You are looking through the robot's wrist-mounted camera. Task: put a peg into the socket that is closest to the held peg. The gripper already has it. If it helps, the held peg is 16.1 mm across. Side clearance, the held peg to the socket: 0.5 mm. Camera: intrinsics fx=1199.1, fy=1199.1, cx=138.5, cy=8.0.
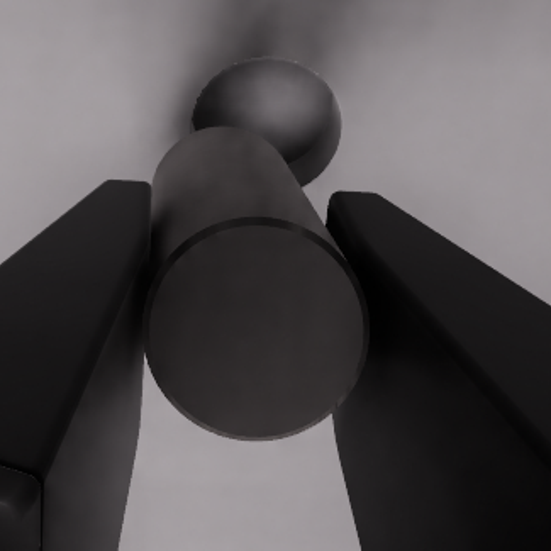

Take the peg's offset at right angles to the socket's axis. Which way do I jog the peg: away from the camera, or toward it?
toward
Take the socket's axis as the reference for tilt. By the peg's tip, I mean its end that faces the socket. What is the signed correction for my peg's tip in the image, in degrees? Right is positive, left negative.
2°
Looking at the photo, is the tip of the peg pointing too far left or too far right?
It's pointing too far left.
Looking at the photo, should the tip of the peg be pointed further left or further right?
It should be pointed further right.
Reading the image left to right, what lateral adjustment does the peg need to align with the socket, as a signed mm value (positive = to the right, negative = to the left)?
+6.2 mm
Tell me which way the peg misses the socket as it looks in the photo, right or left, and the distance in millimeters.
Left, 6.2 millimeters
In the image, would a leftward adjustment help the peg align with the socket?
No
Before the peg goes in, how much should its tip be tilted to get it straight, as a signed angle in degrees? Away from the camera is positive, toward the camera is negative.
-15°
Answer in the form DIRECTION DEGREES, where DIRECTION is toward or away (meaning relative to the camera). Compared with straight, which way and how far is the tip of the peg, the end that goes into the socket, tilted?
away 15
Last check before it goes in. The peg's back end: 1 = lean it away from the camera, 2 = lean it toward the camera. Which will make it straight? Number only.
1
